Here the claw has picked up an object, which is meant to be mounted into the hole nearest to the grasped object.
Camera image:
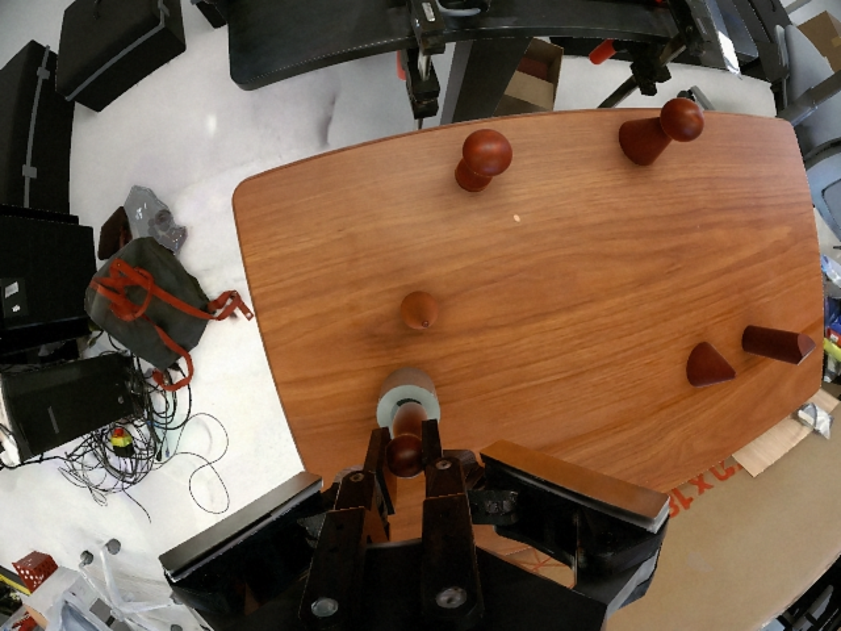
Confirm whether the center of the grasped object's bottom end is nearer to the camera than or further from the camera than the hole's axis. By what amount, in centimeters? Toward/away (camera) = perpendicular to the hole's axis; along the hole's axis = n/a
0.00 cm

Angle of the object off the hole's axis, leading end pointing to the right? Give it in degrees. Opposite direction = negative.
2

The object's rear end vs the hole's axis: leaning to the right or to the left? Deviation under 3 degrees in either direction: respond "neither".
neither

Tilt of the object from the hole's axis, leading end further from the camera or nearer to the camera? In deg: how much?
6 degrees further

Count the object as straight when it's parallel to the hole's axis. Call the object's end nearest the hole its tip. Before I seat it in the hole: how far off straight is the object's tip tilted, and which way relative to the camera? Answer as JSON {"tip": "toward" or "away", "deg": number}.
{"tip": "away", "deg": 6}
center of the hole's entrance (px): [408, 415]
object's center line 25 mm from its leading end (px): [410, 429]
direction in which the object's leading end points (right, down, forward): [0.01, 0.01, 1.00]
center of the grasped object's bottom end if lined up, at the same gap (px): [408, 416]
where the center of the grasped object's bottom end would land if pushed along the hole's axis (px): [411, 415]
